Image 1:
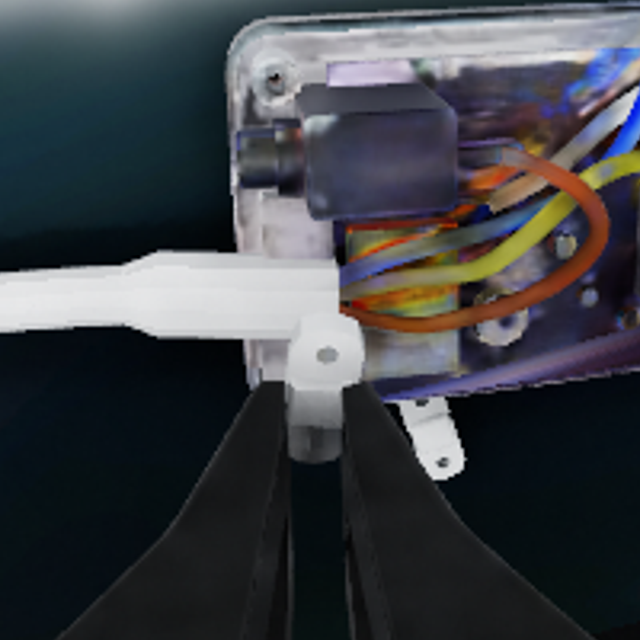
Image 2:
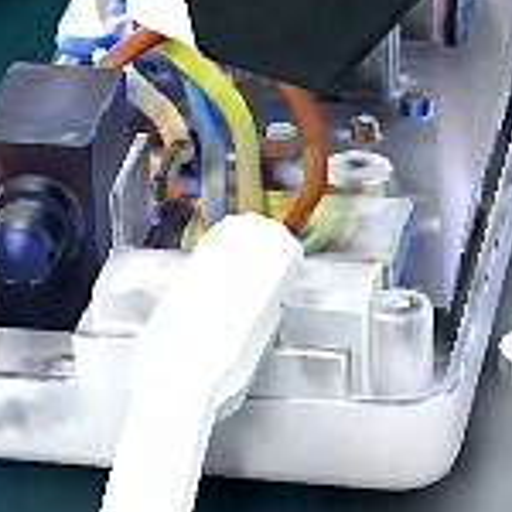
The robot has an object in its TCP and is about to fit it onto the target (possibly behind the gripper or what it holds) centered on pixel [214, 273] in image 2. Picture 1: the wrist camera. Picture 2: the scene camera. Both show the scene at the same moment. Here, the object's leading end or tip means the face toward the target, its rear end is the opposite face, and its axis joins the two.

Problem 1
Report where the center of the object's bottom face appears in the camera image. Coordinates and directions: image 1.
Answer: [318, 382]

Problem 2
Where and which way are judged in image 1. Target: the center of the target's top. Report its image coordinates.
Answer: [237, 311]

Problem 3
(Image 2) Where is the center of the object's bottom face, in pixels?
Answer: [224, 35]

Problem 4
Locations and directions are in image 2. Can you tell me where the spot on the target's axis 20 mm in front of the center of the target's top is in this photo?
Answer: [208, 96]

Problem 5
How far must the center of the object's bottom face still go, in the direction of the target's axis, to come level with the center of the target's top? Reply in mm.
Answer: 22.4 mm

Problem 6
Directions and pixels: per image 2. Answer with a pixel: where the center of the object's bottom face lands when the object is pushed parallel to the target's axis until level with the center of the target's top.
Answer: [230, 232]

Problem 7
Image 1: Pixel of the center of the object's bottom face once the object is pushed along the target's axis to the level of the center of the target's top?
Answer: [303, 306]

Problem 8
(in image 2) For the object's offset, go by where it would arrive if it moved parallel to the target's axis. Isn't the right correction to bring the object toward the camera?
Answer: Yes

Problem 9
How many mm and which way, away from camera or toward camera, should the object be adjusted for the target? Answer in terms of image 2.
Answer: 8.7 mm toward the camera.

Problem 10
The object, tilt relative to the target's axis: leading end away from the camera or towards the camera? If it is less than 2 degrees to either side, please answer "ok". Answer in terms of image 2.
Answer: Away

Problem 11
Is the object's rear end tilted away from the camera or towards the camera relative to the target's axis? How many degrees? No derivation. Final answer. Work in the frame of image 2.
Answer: Towards, 8 degrees

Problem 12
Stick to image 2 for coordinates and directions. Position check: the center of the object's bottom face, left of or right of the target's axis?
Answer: Right

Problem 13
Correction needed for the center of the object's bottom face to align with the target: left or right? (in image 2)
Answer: Left

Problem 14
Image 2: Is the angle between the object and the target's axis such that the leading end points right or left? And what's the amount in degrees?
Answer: Left, 15 degrees

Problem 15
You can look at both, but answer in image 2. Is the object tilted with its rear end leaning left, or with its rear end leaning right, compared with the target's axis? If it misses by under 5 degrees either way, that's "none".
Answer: Right

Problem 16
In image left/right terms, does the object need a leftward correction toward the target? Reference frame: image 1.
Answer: Yes

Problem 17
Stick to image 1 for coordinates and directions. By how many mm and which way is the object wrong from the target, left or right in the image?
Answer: 8.9 mm right
